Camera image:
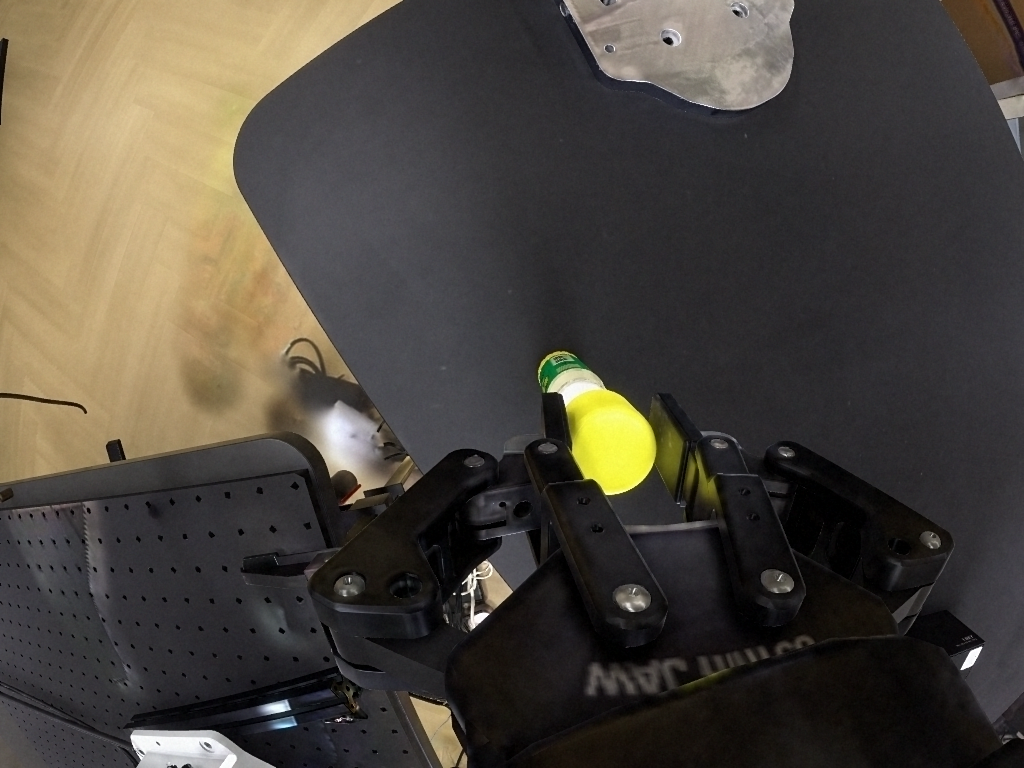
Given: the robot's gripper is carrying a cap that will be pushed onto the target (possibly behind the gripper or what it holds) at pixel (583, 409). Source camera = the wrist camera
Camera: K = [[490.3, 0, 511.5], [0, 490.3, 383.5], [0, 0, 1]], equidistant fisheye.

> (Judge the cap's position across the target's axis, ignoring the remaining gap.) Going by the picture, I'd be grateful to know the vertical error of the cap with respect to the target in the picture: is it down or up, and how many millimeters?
Down, 1.2 mm
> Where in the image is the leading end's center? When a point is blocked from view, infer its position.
(598, 429)
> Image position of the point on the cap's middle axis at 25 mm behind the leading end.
(610, 449)
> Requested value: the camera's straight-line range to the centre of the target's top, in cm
21.6 cm
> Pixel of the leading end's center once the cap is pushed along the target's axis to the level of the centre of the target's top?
(586, 411)
